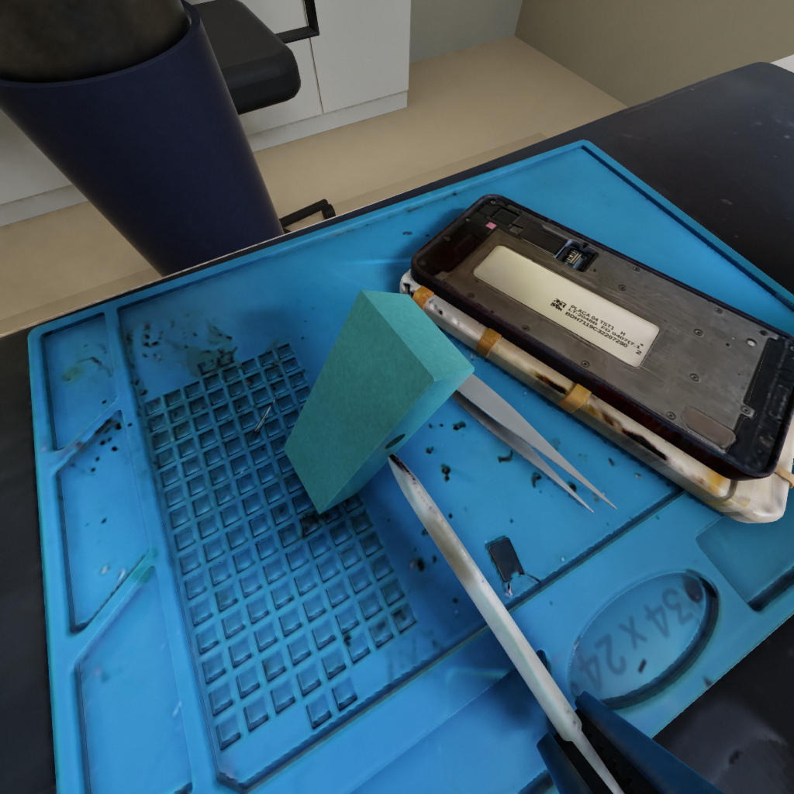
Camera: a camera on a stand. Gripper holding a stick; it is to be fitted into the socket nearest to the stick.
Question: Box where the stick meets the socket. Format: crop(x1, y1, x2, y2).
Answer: crop(360, 400, 490, 530)
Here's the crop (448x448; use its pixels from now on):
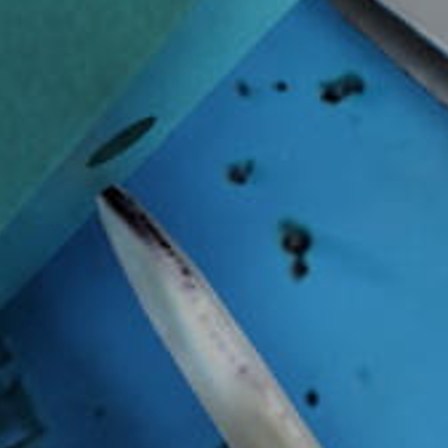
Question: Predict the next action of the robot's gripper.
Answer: Tilt the stick's back end 7° to the near side, pivoting on its leading end. Shift the stick 3 mm right and 9 mm to the near side. Then guide it straight in.
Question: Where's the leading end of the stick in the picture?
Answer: [105, 189]
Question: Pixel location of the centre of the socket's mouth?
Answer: [122, 142]
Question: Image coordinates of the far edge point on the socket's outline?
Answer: [126, 149]
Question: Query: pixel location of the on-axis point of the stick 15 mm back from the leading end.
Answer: [205, 342]
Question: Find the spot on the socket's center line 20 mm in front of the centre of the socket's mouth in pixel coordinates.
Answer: [279, 365]
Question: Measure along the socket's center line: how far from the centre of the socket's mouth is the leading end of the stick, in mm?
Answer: 1 mm
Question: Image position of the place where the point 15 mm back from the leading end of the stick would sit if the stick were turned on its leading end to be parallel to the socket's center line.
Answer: [209, 341]
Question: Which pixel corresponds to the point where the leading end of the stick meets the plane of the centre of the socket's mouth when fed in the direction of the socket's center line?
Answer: [100, 182]
